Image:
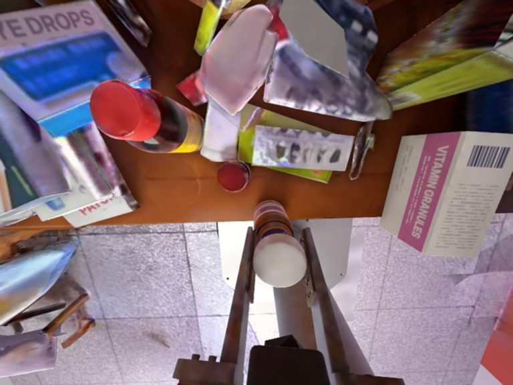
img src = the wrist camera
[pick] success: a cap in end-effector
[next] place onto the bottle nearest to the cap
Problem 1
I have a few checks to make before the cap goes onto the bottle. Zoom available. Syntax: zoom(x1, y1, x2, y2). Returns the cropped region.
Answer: zoom(230, 180, 330, 280)
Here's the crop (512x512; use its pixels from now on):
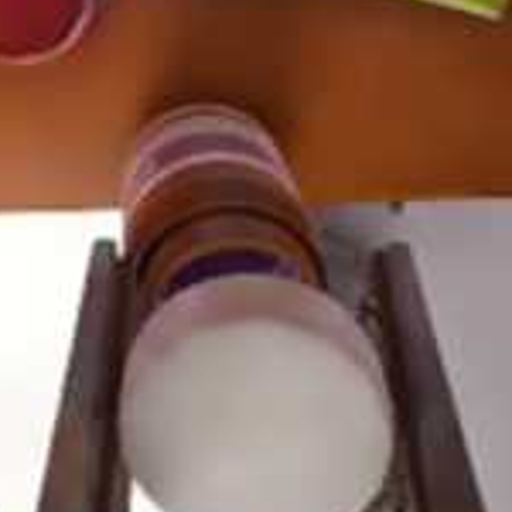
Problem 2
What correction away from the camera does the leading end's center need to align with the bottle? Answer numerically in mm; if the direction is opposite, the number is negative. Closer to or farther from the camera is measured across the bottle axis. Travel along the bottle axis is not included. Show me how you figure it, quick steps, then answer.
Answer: Leading end at (252, 389), bottle at (235, 326)
Gap along the axis ≈ 17.5 mm
Pushed straight on, it lands at (237, 324)
Its miss has a component of 1.0 px towards the camera
Scale that way ≈ 5.48 px/mm
Offset = 1.0 / 5.48 = 0.2 mm
Final answer: +0.2
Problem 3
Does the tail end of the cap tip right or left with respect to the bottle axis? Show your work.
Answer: Leading end at (252, 389)
10 mm back along its center line: (254, 435)
If it were straight, that would be at (262, 435)
The difference has a component of 7.8 px left
At about 7.53 px/mm, that's 7.8 / 7.53 = 1.0 mm
Its tail end leans asin(1.0 / 10) = 6° that way, so its leading end points right
Final answer: left
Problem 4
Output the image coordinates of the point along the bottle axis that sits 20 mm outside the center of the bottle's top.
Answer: (253, 402)
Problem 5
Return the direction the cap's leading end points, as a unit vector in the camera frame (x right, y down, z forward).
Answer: [0.09, -0.25, 0.96]
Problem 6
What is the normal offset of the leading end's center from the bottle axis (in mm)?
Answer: 0.3 mm
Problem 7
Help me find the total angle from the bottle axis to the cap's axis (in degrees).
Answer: 6°
